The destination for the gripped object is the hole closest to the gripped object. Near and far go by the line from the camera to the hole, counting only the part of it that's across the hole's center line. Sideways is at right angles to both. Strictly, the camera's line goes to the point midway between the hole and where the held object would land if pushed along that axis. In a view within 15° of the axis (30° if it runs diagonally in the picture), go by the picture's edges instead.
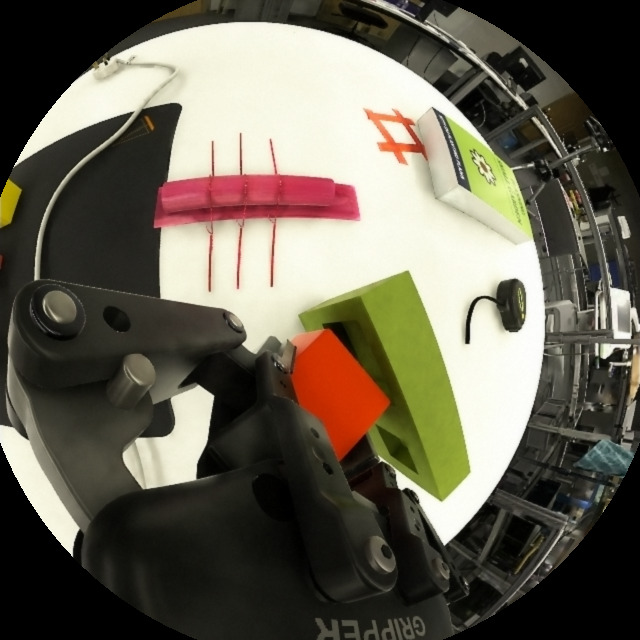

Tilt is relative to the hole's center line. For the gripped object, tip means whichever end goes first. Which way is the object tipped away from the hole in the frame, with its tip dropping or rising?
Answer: rising

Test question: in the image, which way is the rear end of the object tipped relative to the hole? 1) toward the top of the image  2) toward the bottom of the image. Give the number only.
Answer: 2

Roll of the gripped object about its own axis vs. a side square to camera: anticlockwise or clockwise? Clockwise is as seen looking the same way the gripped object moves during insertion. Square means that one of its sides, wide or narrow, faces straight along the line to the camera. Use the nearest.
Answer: clockwise

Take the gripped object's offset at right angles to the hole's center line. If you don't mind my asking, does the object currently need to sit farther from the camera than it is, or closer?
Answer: farther

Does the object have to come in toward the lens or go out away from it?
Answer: out

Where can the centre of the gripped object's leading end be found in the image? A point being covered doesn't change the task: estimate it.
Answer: (340, 364)

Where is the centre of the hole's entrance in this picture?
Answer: (355, 361)

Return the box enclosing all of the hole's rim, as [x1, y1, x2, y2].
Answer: [321, 319, 396, 407]

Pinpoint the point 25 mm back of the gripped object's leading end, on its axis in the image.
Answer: (308, 397)

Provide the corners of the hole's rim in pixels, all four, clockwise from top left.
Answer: (321, 323), (357, 319), (396, 407), (353, 387)

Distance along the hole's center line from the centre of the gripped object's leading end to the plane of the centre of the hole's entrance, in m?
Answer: 0.0100 m

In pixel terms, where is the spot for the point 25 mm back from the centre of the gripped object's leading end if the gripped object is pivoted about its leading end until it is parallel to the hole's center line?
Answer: (301, 388)

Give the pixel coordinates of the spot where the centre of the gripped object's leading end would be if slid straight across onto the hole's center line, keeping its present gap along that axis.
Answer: (341, 370)

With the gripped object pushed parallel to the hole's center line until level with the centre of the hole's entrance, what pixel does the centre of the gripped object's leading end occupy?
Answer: (355, 355)

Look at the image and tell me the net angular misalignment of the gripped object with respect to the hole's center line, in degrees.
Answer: 14°
